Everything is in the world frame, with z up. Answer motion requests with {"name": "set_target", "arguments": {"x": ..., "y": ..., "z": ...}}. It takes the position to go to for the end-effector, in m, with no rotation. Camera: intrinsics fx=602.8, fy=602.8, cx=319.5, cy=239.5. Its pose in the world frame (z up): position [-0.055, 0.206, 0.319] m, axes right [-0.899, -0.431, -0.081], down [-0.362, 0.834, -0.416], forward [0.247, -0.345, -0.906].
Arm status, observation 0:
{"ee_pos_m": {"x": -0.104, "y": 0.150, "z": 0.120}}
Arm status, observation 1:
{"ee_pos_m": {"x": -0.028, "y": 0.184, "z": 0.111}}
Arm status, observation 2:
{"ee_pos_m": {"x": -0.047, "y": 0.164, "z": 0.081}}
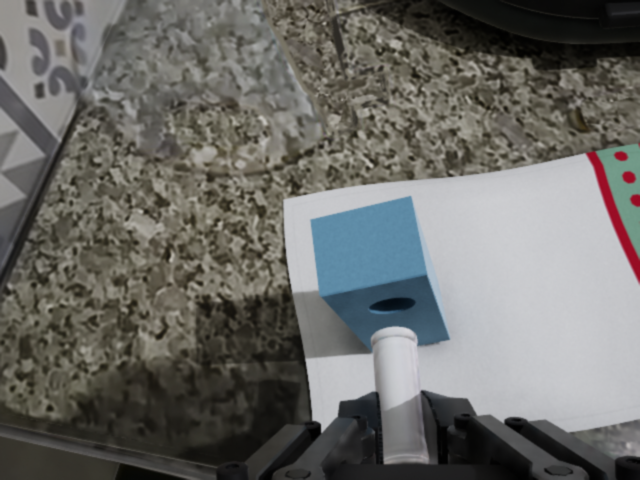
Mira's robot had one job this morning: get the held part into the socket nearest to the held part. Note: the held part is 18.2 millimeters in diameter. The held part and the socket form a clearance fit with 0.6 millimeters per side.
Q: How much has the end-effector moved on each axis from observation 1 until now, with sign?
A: {"x": -0.019, "y": -0.020, "z": -0.030}
